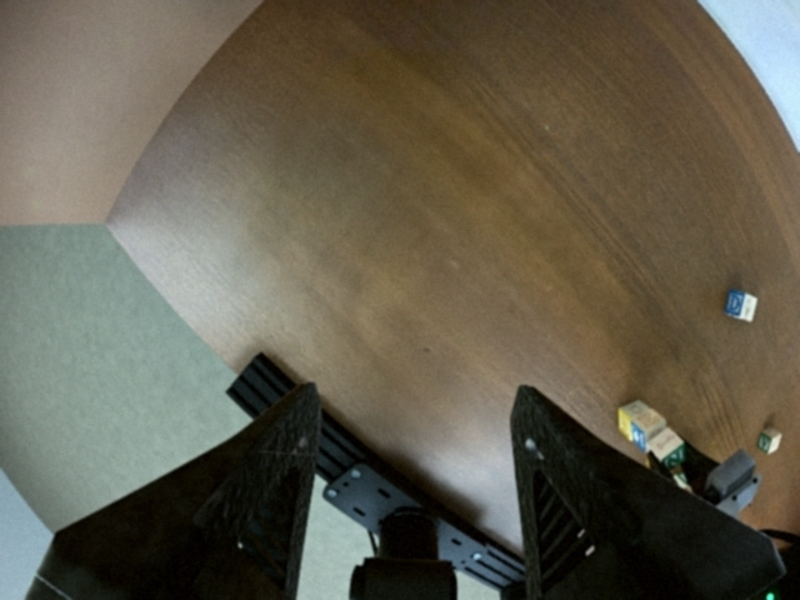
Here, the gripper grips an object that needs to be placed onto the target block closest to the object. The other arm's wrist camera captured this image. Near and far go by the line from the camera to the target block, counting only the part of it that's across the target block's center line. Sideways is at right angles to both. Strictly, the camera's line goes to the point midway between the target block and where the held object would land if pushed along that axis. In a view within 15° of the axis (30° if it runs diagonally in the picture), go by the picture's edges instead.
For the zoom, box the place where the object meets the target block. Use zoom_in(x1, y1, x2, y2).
zoom_in(590, 380, 720, 510)
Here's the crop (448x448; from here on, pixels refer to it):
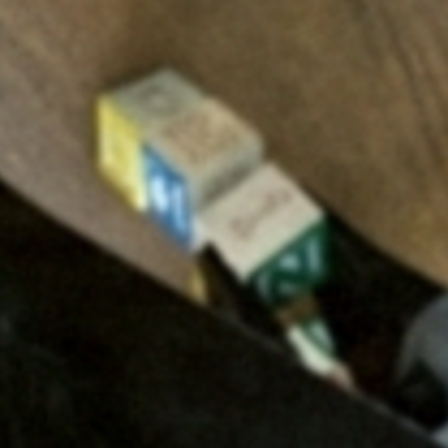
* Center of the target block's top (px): (228, 196)
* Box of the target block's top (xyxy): [184, 135, 268, 255]
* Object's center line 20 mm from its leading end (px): (271, 255)
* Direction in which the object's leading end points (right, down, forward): [-0.01, -0.27, 0.96]
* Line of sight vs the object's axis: 56°
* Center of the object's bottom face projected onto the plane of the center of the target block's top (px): (229, 210)
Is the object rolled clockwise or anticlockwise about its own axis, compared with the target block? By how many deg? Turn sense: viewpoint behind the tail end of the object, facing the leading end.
Anticlockwise, 8°
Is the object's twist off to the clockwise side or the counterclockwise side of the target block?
counterclockwise
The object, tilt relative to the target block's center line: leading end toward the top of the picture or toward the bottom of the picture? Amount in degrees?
Up, 3°
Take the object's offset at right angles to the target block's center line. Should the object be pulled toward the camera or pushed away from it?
pulled
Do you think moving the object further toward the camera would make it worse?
No
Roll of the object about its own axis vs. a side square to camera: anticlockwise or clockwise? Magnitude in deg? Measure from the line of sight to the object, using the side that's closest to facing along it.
Clockwise, 19°
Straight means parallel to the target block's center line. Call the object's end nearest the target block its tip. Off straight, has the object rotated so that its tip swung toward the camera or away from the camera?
Toward the camera
